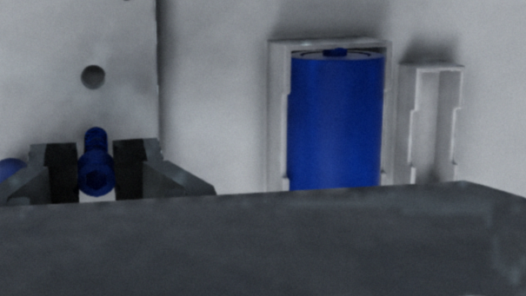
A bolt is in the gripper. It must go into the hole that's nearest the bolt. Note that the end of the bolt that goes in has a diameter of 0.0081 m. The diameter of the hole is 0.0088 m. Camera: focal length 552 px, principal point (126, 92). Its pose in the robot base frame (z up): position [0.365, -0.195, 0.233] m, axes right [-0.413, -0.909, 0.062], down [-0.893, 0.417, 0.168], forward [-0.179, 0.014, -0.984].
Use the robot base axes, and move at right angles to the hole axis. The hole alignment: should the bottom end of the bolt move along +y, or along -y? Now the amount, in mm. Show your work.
Move right ≈ -0.6 mm, along [-0.41, -0.91, 0.00]
Move toward the bottom of the picture ≈ -19.8 mm, along [-0.91, 0.41, 0.00]
y: -0.6 × -0.91 + -19.8 × 0.41 = -7.6 mm
=> 7.6 mm -y
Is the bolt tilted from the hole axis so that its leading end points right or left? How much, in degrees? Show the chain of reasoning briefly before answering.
Leading end at (95, 136)
20 mm back along its center line: (96, 166)
If it were straight, that would be at (96, 151)
The difference has a component of 0.3 px left
At about 3.13 px/mm, that's 0.3 / 3.13 = 0.1 mm
Its tail end leans asin(0.1 / 20) = 0° that way
=> 0°
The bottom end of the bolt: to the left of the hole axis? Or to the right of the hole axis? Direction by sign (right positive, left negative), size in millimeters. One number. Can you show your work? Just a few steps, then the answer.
Leading end at (95, 136), hole at (93, 77)
Gap along the axis ≈ 9.4 mm
Pushed straight in, it lands at (95, 130)
Its miss has a component of 1.7 px right
Scale that way ≈ 2.72 px/mm
Offset = 1.7 / 2.72 = 0.6 mm
=> 0.6
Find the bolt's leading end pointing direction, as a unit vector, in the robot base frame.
[0.22, -0.11, -0.97]
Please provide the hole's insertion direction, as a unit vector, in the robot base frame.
[0.00, 0.00, -1.00]
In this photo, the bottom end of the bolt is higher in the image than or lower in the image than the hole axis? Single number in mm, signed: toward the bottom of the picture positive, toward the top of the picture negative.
19.8
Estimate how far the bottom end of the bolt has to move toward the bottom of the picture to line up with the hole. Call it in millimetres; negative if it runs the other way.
-19.8
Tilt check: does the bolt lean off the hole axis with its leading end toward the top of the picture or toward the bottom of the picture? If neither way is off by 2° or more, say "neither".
Up
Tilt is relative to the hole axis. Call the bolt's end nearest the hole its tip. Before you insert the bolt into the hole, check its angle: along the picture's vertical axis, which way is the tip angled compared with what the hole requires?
Up
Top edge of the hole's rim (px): (93, 65)
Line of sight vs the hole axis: 8°
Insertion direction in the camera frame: [-0.06, -0.17, 0.98]
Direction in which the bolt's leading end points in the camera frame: [-0.06, -0.41, 0.91]
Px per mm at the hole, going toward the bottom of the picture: 2.7
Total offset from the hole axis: 19.8 mm
